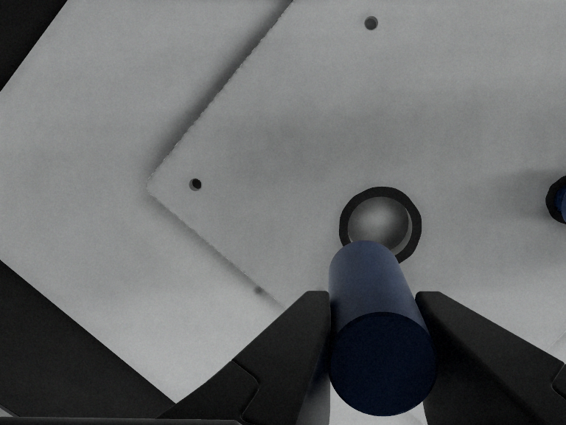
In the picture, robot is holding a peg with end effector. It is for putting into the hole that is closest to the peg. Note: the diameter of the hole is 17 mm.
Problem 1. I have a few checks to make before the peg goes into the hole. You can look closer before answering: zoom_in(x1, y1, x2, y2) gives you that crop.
zoom_in(210, 130, 480, 400)
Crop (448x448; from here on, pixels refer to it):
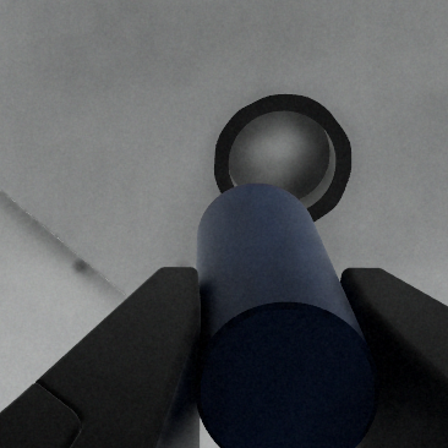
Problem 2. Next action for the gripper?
Move the peg 5.8 mm to the right and 5.1 mm toward the top of the picture. Then guide it straight in.
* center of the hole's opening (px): [282, 163]
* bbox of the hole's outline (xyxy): [228, 110, 336, 216]
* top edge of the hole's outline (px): [283, 110]
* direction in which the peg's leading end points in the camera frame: [0.08, -0.16, 0.98]
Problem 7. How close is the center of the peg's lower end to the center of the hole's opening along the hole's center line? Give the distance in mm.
Can't tell exactly from nearly end-on: roughly 22 to 39 mm. A side view would help.
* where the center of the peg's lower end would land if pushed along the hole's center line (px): [245, 194]
